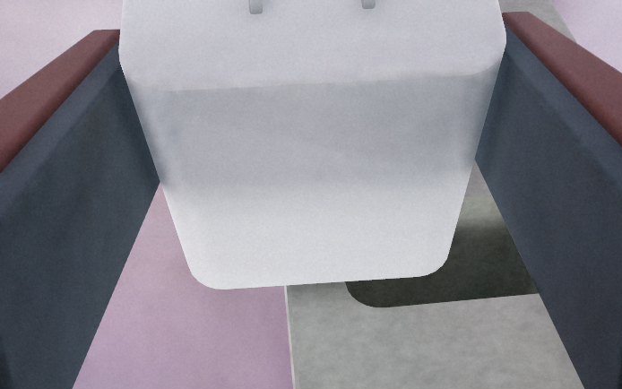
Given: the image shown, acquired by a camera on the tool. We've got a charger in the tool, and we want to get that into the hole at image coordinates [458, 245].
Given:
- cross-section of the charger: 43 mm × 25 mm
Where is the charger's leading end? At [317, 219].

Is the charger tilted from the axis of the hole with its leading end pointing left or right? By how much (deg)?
left, 2°

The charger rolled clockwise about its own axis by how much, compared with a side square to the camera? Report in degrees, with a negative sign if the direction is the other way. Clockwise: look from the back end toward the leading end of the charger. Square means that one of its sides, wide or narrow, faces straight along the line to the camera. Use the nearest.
-2

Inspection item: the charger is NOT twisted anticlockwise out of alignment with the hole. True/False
True

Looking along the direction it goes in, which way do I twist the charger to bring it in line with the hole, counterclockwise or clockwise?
Twist it 2° counterclockwise.

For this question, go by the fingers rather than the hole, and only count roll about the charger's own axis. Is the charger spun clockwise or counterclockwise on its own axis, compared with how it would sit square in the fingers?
counterclockwise

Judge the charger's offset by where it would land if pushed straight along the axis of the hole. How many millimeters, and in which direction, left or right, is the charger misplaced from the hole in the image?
25.2 mm, left

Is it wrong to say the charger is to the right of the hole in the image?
Yes

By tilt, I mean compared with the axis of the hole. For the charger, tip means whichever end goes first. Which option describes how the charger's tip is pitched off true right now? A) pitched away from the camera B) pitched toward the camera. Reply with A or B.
A

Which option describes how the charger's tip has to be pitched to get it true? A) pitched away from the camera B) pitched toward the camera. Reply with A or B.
B

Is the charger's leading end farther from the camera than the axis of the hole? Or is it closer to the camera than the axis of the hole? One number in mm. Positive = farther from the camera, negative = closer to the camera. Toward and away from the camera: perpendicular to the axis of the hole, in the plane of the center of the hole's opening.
-8.1

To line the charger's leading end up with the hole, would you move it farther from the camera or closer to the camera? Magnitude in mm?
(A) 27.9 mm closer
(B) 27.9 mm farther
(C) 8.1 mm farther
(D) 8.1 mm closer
C
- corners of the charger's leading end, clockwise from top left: [190, 165], [432, 151], [453, 277], [187, 294]
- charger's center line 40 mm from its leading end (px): [312, 58]
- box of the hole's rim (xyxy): [333, 190, 595, 311]
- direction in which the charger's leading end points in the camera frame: [-0.02, 0.51, 0.86]
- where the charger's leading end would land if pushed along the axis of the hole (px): [318, 268]
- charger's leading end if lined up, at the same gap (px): [465, 196]
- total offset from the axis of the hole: 26.4 mm
